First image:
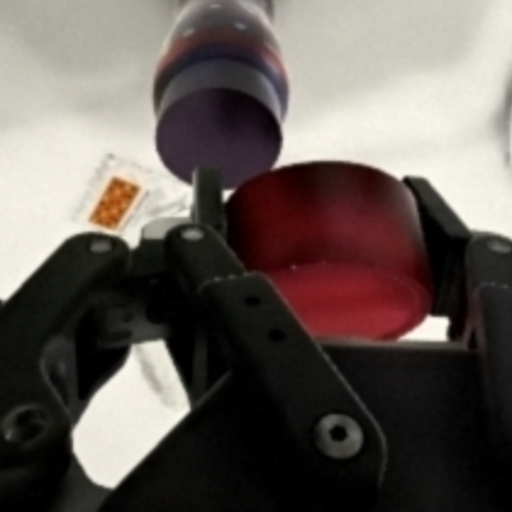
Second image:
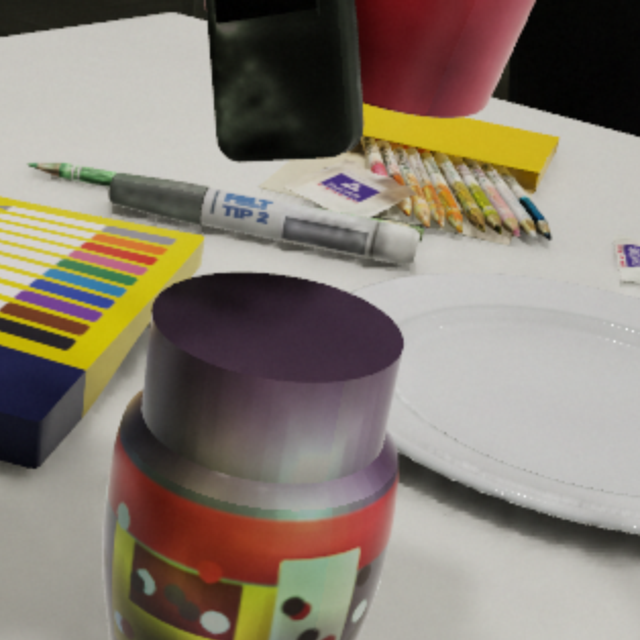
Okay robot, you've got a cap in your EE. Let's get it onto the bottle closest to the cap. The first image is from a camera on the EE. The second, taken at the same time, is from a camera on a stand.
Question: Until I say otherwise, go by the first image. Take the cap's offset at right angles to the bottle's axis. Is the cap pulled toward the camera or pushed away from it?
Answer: pulled

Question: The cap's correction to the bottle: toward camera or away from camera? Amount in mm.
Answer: Away from camera, 1 mm.

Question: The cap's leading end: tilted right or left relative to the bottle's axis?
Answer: Right

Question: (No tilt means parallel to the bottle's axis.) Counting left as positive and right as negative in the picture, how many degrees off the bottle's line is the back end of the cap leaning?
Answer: 2°

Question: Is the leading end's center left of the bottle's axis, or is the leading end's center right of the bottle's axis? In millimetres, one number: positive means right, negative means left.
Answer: 27

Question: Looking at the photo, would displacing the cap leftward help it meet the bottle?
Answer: Yes

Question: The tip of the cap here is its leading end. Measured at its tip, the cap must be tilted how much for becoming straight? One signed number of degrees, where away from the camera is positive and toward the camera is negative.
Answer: +12°

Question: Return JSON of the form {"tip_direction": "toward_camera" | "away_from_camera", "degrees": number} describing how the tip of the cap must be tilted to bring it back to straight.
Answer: {"tip_direction": "away_from_camera", "degrees": 12}
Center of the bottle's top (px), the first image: (218, 143)
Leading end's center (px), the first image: (314, 220)
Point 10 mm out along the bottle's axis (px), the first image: (218, 162)
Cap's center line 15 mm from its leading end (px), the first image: (319, 269)
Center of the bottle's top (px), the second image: (278, 321)
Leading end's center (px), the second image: (345, 48)
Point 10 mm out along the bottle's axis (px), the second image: (287, 264)
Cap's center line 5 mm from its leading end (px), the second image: (356, 19)
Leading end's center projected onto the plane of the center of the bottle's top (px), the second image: (308, 267)
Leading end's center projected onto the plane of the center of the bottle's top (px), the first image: (301, 134)

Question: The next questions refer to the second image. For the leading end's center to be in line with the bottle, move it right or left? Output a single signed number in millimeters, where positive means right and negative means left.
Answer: -4

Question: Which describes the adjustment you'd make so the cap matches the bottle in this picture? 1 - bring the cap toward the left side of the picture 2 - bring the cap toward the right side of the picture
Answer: 1
